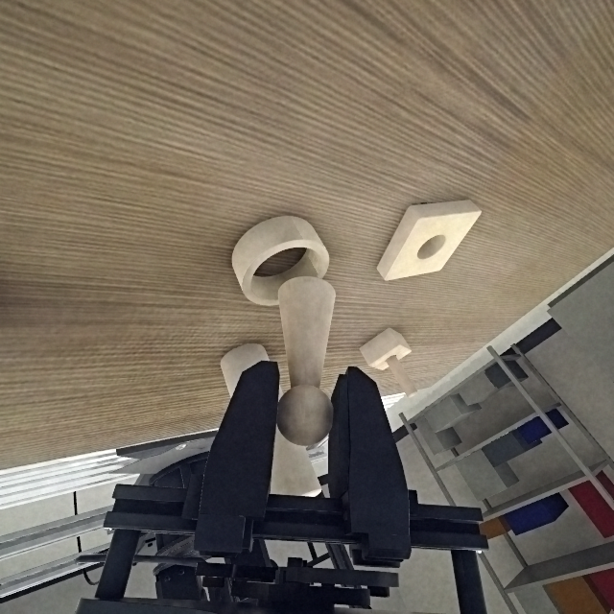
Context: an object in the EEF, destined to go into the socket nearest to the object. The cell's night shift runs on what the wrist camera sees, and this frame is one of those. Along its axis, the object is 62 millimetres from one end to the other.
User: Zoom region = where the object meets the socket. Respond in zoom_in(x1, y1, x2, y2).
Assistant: zoom_in(150, 150, 430, 430)
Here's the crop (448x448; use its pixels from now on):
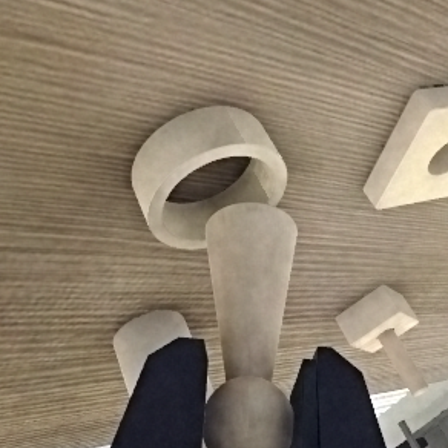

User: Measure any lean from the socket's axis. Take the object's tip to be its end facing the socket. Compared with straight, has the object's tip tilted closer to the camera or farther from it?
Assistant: Farther from the camera.

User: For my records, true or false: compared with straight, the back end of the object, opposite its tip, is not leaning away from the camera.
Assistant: True

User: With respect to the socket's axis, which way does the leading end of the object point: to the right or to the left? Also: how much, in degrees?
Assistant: Right, 22 deg

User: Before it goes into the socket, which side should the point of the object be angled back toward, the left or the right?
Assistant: It should be angled back toward the left.
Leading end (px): [251, 231]
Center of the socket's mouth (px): [220, 201]
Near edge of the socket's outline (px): [201, 167]
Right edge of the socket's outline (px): [273, 174]
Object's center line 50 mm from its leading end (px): [248, 414]
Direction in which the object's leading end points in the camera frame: [0.01, -0.80, 0.60]
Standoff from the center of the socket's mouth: 13 mm
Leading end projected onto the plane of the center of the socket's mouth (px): [232, 196]
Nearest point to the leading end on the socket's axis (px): [238, 237]
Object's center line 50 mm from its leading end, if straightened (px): [339, 400]
